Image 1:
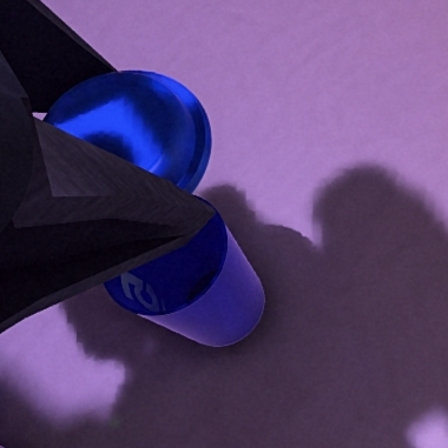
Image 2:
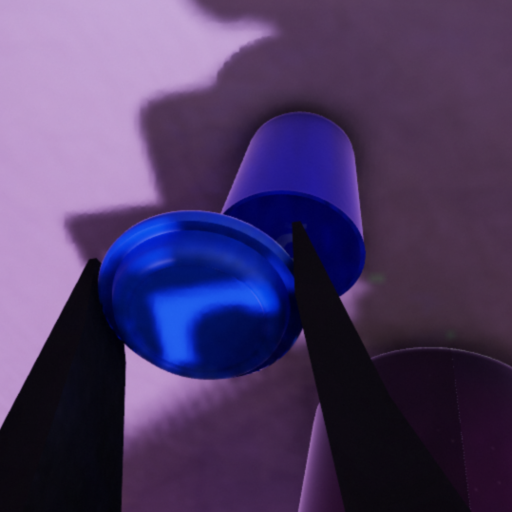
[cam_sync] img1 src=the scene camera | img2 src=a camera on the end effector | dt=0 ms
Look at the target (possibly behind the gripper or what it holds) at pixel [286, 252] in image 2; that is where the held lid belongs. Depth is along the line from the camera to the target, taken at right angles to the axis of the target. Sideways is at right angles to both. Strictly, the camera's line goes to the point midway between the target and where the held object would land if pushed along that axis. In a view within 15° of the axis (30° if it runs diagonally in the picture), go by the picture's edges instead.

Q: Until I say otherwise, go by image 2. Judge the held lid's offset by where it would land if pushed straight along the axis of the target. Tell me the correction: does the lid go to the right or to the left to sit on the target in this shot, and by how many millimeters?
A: To the right, 14.2 millimeters
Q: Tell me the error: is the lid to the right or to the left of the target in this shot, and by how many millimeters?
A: To the left, 14.2 millimeters
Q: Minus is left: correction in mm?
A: 14.2 mm
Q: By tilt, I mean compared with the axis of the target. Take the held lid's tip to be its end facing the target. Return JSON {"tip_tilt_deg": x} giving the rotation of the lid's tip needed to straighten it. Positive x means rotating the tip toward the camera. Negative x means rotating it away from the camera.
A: {"tip_tilt_deg": 5}
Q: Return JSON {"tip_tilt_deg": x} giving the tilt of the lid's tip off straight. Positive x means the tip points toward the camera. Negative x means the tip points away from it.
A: {"tip_tilt_deg": -5}
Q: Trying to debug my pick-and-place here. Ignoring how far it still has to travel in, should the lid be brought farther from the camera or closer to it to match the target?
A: Farther
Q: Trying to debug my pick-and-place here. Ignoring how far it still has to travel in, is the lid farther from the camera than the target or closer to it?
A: Closer
